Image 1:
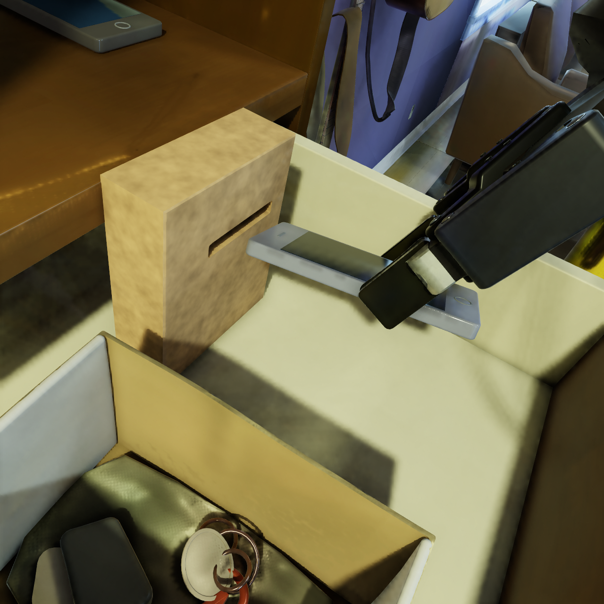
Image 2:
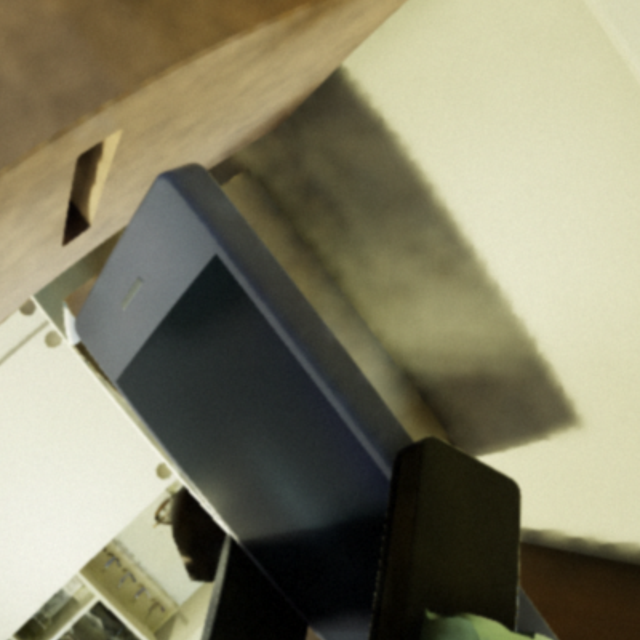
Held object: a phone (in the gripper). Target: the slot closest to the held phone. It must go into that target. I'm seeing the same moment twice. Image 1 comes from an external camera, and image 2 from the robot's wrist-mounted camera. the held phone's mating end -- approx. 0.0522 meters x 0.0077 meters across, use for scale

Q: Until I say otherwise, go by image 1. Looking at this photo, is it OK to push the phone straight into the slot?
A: No. Tilt the phone's rear end 9° toward the bottom of the picture and 5° nearer to the camera, pivoting on its leading end. Roll it 22° anticlockwise, as seen from its rear end. Move the phone 2.2 mm toward the bottom of the picture and 1.0 mm nearer to the camera. Then push it straight in.
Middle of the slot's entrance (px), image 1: (242, 227)
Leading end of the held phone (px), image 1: (264, 235)
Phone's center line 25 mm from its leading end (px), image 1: (310, 252)
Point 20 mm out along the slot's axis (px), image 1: (274, 246)
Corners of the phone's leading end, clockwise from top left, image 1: (246, 237), (282, 220), (279, 234), (242, 252)
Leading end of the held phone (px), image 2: (120, 249)
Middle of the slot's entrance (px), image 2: (85, 199)
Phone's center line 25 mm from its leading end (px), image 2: (201, 356)
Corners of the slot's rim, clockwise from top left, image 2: (77, 156), (123, 127), (90, 227), (61, 248)
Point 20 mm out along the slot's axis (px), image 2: (147, 281)
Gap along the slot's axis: 12.3 mm
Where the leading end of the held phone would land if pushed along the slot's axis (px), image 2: (82, 198)
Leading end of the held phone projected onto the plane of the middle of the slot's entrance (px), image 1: (244, 224)
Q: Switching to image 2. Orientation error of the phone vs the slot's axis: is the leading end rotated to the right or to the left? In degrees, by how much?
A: Right, 1°
